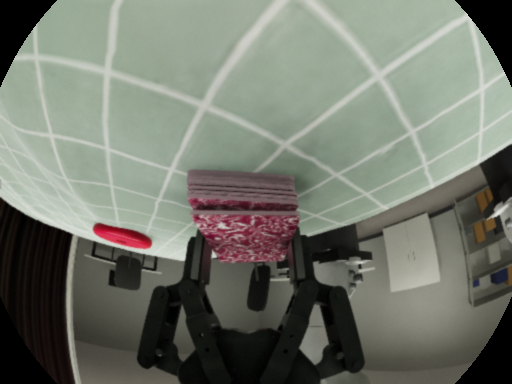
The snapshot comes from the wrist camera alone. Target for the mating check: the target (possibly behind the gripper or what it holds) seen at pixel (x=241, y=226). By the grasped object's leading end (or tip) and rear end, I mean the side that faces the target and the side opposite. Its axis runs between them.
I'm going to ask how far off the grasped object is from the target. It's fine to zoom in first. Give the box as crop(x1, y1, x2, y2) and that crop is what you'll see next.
crop(120, 90, 380, 350)
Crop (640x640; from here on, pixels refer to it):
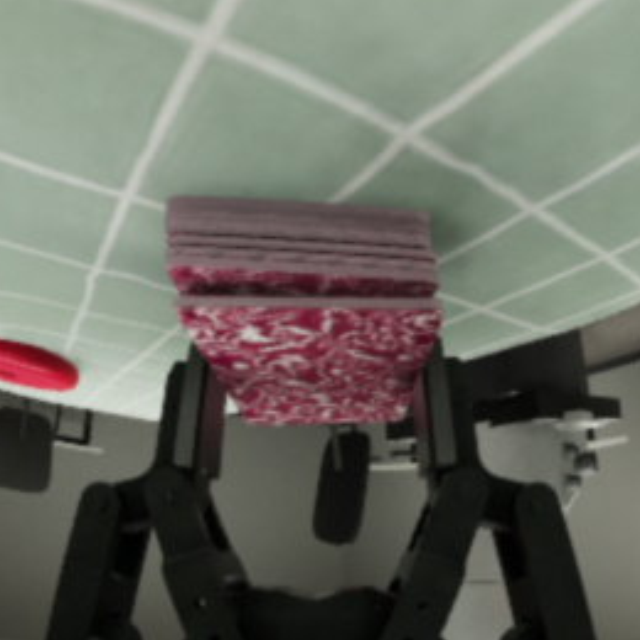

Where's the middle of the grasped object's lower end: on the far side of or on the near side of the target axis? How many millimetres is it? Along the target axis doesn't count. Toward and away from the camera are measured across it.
Can't tell exactly from this view: somewhere between 1.0 mm to the far side and 11.0 mm to the far side. A closer look or another angle would help.

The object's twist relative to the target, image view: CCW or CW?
CCW

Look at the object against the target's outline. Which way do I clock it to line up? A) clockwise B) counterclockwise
A
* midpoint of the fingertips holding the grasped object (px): (316, 361)
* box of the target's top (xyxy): [159, 262, 446, 371]
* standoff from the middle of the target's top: 9.8 mm
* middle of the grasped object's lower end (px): (316, 371)
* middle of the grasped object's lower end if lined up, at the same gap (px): (297, 368)
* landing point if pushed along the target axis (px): (316, 339)

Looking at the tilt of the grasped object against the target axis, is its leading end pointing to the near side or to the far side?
far side

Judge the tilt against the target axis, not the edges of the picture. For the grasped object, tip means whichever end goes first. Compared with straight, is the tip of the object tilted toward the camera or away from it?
The tip is tilted 9° away from the camera.
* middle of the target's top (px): (298, 335)
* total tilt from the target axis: 9°
